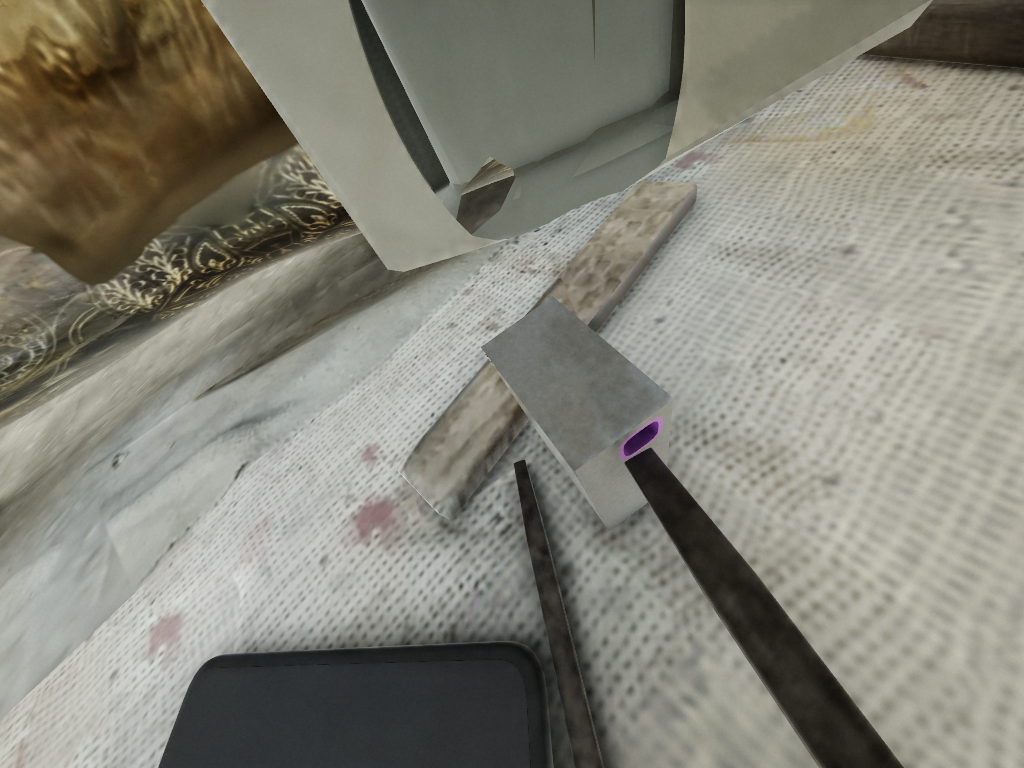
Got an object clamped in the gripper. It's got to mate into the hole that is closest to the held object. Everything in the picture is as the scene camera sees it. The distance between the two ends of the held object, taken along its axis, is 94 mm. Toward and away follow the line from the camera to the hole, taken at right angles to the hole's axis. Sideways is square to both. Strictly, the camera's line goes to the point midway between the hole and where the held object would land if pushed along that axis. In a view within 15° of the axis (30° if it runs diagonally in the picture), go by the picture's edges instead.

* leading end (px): [637, 455]
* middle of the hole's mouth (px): [641, 439]
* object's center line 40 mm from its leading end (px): [795, 677]
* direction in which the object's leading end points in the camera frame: [-0.42, -0.75, 0.52]
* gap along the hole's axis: 3 mm
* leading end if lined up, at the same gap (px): [649, 448]
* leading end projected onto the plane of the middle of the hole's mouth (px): [629, 446]
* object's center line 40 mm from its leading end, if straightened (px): [835, 667]

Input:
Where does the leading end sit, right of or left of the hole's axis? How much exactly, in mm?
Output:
left, 3 mm

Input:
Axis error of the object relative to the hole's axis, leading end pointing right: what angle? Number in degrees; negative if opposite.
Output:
8

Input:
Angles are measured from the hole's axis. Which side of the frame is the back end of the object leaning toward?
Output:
Left

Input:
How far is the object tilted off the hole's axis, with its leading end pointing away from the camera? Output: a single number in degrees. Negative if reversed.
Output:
-5

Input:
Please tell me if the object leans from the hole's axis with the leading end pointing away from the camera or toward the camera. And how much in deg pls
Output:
toward, 5°
